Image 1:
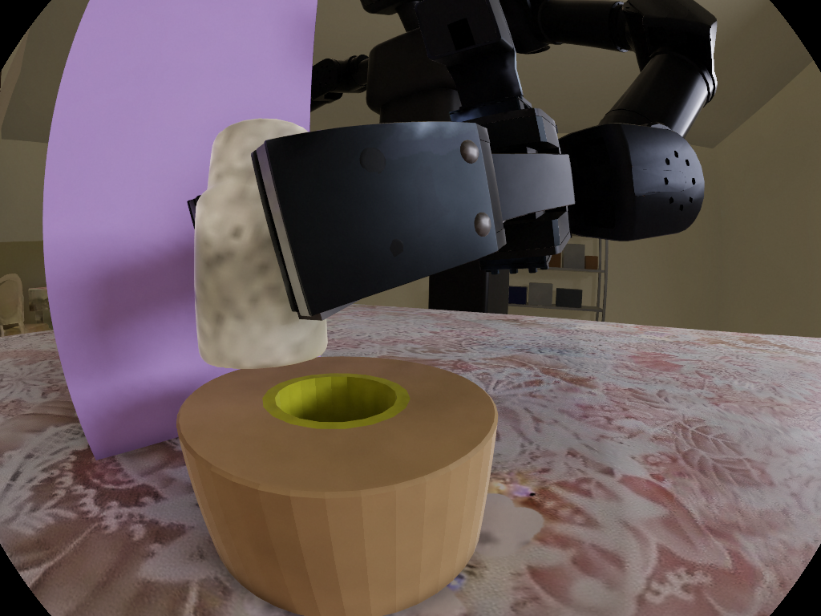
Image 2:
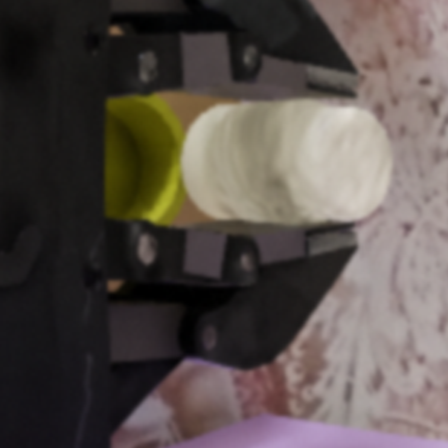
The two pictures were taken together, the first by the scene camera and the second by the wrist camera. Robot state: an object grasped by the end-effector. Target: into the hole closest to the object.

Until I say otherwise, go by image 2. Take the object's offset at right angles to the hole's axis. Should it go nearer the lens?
Yes
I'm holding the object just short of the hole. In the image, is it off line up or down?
down
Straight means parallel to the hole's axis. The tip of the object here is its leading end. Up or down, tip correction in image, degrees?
Down 4°
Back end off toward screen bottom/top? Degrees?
Toward screen bottom, 4°
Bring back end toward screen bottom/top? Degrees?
Toward screen top, 4°
